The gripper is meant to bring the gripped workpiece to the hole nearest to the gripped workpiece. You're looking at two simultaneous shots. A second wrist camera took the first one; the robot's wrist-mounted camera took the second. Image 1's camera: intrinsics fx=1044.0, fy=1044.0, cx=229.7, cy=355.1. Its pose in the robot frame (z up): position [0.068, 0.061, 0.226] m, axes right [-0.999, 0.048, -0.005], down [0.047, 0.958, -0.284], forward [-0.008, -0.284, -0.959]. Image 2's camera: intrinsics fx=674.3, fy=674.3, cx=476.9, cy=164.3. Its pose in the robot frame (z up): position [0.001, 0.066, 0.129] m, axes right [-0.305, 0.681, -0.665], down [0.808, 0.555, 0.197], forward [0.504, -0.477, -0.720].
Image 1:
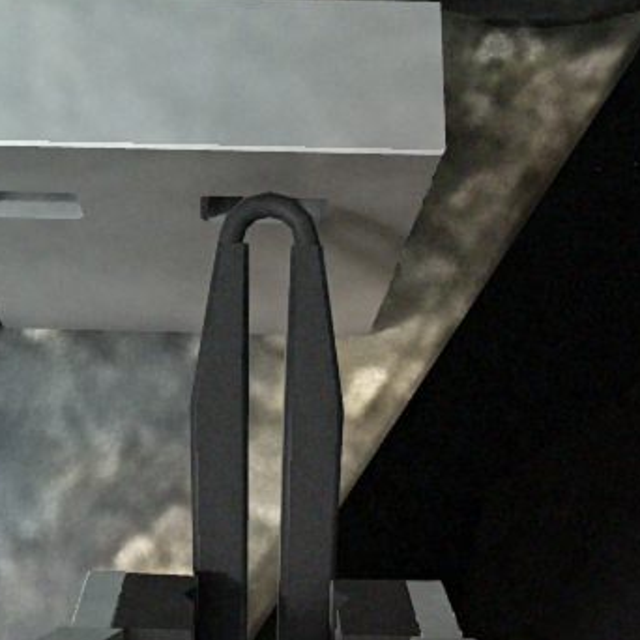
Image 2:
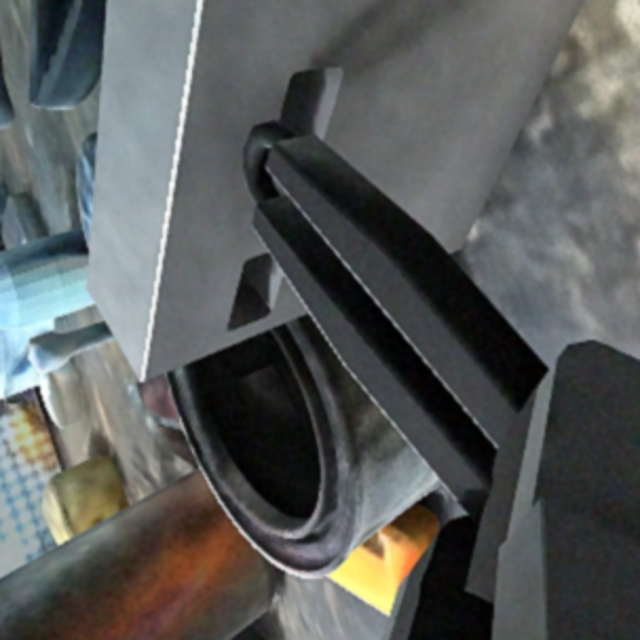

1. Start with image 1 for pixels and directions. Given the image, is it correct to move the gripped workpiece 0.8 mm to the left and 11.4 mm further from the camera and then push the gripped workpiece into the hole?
Yes. It's already straight, so go ahead.
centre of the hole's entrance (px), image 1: (264,210)
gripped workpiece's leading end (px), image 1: (269,192)
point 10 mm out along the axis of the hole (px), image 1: (263,267)
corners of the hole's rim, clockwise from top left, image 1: (199,195), (331,198), (326,224), (201,221)
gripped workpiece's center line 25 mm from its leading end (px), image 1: (267,347)
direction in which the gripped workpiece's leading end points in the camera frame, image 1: [0.03, -0.96, 0.28]
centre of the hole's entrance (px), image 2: (304,123)
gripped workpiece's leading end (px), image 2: (249,140)
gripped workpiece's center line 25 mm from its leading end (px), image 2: (343,250)
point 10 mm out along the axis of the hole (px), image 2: (338,160)
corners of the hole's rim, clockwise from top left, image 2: (290,72), (345,66), (315,166), (264,178)
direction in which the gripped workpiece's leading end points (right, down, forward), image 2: [-0.66, -0.61, 0.44]
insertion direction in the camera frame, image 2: [-0.66, -0.61, 0.44]
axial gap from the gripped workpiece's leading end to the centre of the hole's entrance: 2.2 mm
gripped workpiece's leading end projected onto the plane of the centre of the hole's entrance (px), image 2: (241,131)
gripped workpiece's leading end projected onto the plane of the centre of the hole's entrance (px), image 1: (270,180)
